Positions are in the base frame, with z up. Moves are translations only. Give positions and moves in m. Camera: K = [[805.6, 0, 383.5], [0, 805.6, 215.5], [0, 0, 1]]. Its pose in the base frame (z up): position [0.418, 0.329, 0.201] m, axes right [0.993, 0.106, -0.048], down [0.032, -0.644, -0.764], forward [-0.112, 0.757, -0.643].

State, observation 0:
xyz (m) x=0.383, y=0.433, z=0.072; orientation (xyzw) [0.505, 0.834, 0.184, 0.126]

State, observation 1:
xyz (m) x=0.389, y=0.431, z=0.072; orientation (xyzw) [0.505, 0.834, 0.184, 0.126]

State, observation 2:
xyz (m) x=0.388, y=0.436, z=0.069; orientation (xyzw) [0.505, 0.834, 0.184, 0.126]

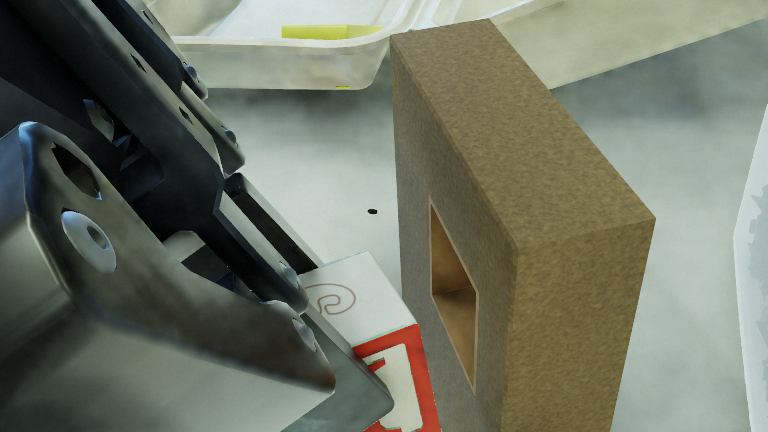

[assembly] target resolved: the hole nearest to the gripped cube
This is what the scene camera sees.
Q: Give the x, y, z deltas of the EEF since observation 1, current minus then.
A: x=-0.001, y=0.005, z=-0.003

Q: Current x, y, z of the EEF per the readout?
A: x=0.388, y=0.436, z=0.069
